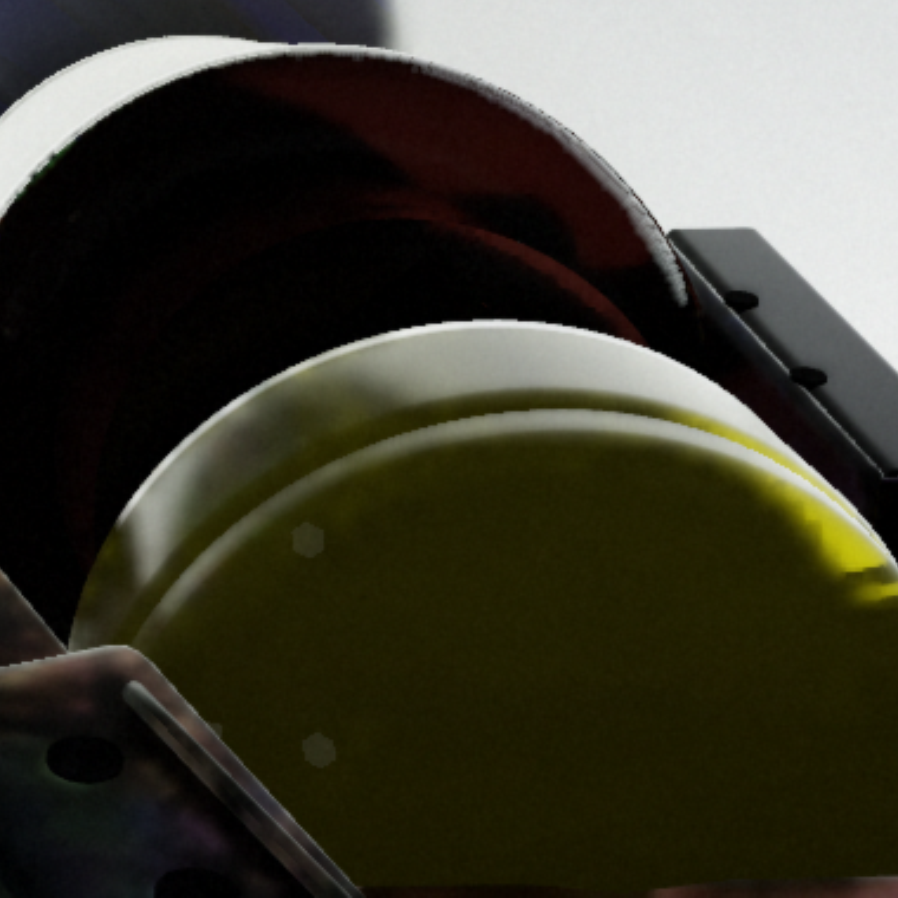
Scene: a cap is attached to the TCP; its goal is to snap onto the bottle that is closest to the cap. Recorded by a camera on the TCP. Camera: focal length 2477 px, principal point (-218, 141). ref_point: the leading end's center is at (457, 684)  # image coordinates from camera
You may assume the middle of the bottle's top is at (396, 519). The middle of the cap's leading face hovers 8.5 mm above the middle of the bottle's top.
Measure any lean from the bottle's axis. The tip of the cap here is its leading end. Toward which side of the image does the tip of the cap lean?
Left
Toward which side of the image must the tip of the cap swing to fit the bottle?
Right
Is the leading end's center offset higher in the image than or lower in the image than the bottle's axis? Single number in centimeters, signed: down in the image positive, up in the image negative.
+0.66
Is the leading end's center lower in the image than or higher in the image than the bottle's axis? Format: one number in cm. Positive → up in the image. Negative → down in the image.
-0.66
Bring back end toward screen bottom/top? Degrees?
Toward screen top, 16°
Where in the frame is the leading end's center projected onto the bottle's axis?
(428, 553)
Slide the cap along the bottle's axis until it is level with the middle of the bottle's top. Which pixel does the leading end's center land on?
(423, 641)
